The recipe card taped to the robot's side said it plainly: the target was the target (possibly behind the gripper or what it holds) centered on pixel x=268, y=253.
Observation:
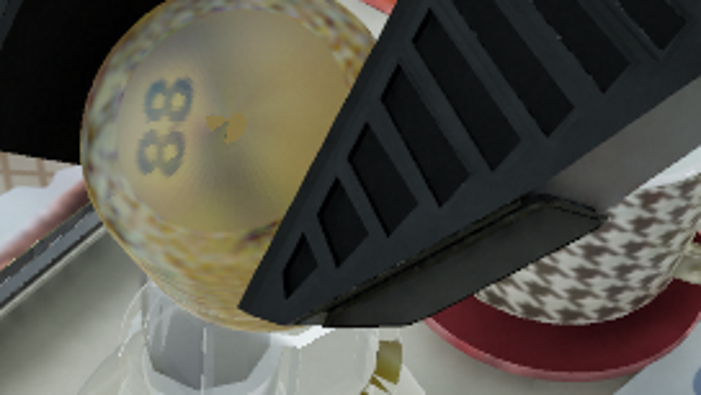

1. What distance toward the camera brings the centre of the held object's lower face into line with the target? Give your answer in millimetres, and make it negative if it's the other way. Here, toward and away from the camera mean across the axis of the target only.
0.3
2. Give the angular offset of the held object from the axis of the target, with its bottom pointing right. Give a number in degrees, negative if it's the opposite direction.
16
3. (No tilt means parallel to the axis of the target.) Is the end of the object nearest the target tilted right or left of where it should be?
right
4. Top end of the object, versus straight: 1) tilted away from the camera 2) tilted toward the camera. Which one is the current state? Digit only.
2
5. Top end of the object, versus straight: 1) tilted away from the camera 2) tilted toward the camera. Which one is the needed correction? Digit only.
1
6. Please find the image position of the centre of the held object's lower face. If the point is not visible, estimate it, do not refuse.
(275, 186)
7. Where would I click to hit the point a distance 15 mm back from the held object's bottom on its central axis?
(235, 126)
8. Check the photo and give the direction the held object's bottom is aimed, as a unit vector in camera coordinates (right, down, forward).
[0.21, 0.28, 0.94]
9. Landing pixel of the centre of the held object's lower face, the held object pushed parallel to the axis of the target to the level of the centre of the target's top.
(270, 251)
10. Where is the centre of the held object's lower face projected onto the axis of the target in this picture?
(273, 188)
